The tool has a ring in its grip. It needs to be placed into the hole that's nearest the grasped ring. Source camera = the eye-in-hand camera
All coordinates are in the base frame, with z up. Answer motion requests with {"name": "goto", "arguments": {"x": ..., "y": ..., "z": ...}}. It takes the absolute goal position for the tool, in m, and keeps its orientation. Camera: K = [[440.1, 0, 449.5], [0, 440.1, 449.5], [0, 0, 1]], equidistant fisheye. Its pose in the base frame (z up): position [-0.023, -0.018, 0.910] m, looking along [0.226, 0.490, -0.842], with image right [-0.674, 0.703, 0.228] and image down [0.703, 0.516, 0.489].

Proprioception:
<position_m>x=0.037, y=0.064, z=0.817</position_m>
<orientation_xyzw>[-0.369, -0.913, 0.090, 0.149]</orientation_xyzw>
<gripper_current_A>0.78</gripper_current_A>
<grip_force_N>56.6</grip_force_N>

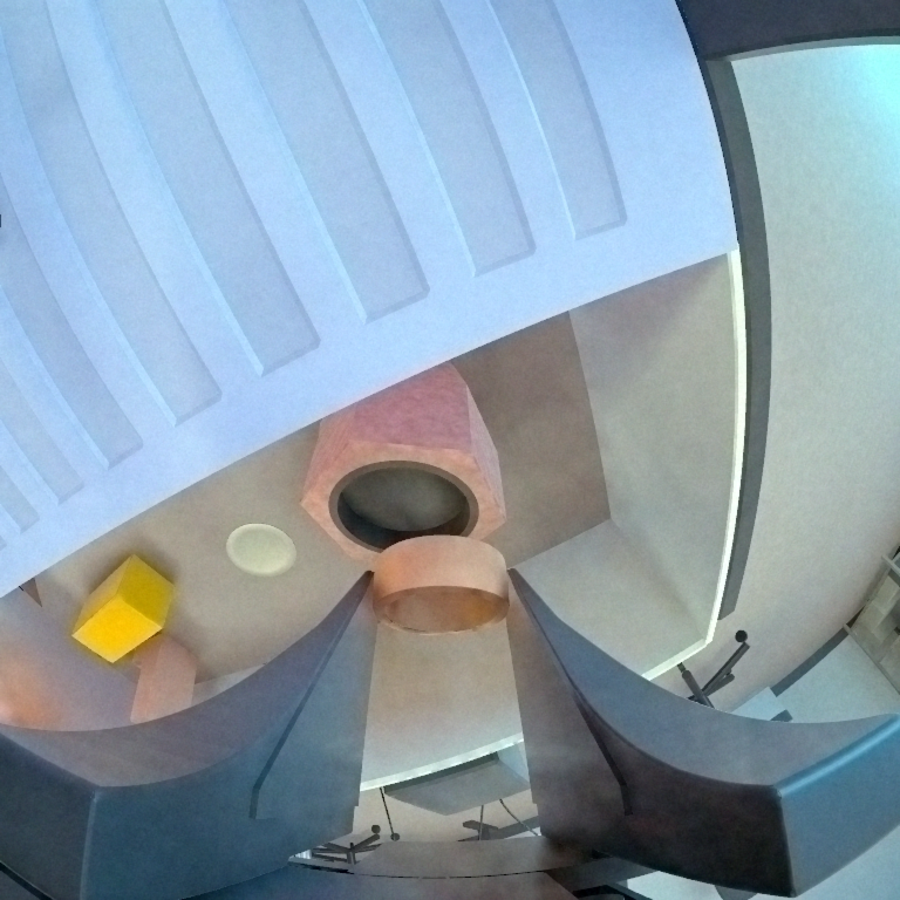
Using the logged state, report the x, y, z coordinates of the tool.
x=0.037, y=0.064, z=0.817

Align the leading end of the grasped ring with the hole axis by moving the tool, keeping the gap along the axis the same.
{"name": "goto", "arguments": {"x": 0.037, "y": 0.048, "z": 0.817}}

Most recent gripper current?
0.78 A
